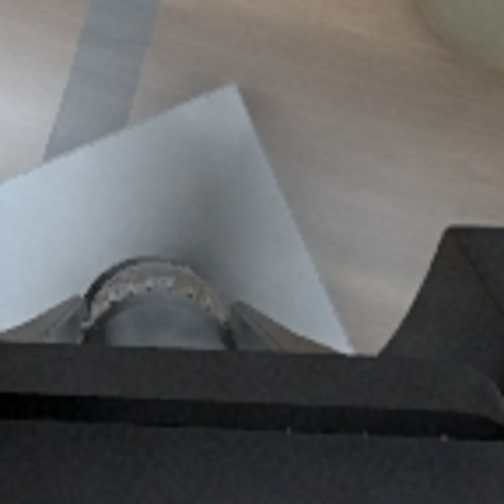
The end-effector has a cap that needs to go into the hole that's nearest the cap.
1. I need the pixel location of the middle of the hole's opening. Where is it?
[149, 337]
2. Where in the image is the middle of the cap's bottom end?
[157, 339]
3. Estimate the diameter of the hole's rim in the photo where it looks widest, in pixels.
168 px
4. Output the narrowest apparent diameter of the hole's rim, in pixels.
152 px
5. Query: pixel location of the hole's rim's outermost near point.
[151, 256]
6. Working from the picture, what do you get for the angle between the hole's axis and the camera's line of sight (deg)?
16.5°
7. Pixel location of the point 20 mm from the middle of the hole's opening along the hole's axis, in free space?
[148, 367]
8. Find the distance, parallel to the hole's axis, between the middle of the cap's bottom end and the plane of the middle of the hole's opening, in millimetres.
Hard to tell at this size: roughly 6 to 26 mm. A closer look would help.
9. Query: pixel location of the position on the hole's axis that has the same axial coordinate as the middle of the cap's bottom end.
[149, 357]
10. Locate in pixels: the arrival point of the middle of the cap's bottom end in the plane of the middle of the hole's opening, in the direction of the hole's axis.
[157, 321]
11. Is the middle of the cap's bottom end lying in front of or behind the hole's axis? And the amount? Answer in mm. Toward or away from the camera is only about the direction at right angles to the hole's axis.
in front, 3.8 mm
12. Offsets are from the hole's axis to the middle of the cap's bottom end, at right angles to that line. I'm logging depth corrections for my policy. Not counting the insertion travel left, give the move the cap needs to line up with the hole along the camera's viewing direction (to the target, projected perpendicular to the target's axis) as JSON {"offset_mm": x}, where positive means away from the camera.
{"offset_mm": 3.8}
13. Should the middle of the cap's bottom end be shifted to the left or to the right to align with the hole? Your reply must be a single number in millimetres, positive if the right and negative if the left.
-1.8
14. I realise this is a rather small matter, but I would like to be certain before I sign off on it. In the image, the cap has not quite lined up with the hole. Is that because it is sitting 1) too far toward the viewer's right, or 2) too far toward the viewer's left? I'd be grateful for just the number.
1
